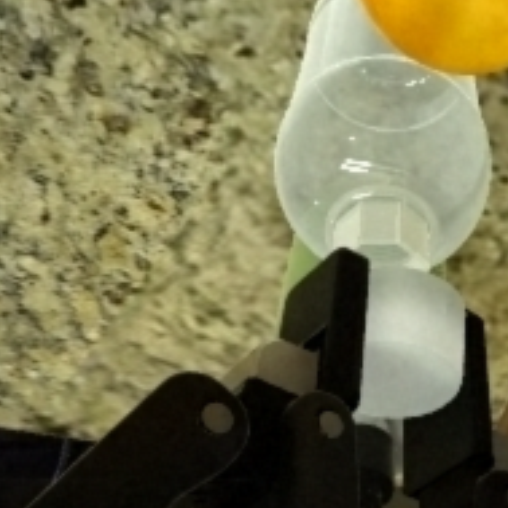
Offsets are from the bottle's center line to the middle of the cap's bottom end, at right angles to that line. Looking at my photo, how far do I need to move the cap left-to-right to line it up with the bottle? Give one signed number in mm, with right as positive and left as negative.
-4.1 mm

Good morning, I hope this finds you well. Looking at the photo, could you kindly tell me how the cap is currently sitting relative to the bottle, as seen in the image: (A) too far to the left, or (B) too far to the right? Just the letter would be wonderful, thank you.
B

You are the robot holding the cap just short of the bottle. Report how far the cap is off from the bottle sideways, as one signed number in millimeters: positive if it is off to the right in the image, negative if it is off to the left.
+4.1 mm

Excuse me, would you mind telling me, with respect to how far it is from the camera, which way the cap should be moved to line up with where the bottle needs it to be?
Farther from the camera

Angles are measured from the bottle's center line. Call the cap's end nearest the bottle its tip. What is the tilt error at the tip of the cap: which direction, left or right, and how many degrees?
Right, 3°

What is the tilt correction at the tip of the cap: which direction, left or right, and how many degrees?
Left, 3°

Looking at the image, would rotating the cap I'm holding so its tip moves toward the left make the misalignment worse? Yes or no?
No

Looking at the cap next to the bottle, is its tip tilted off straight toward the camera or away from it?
Its tip is tilted off toward the camera.

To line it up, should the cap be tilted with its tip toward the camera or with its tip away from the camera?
Tilt it 12° with its tip away from the camera.

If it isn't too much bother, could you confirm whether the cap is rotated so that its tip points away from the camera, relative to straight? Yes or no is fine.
No
